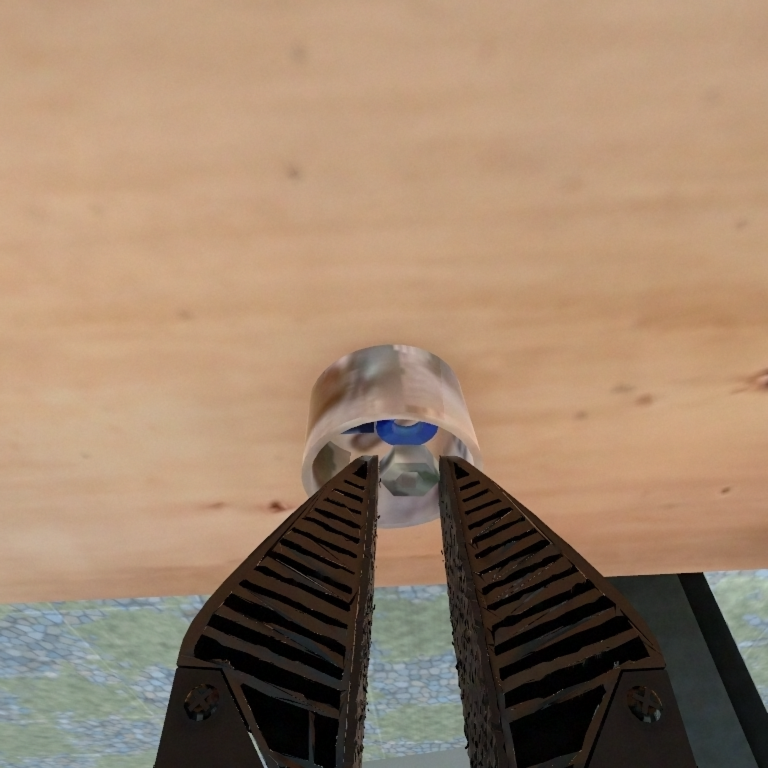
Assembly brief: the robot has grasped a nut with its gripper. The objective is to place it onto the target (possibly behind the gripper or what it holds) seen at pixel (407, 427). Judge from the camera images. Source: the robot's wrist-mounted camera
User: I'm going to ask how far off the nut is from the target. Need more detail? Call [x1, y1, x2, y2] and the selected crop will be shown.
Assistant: [310, 310, 520, 520]
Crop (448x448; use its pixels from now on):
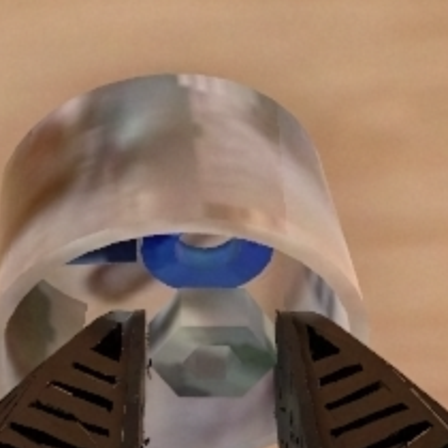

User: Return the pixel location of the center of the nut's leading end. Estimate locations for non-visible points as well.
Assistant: [210, 324]

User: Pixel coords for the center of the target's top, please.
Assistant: [207, 249]

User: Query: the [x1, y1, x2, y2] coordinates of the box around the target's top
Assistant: [141, 202, 273, 293]

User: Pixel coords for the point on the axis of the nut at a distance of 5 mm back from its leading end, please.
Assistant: [212, 362]

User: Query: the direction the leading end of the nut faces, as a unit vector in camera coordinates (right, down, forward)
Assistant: [0.00, -0.66, 0.75]

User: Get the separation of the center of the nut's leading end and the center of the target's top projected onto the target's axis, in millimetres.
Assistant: 19 mm

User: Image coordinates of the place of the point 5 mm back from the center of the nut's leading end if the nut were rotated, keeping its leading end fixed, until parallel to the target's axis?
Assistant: [213, 363]

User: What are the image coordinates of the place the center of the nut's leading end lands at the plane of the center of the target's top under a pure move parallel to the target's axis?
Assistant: [203, 195]

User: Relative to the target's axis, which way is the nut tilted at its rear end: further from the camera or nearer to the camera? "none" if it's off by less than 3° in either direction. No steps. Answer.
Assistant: none

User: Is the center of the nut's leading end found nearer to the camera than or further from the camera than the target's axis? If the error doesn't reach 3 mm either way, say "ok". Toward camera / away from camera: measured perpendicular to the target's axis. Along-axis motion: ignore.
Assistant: nearer

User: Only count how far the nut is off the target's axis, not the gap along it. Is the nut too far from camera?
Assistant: No

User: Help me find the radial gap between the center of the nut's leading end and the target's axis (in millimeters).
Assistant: 9 mm
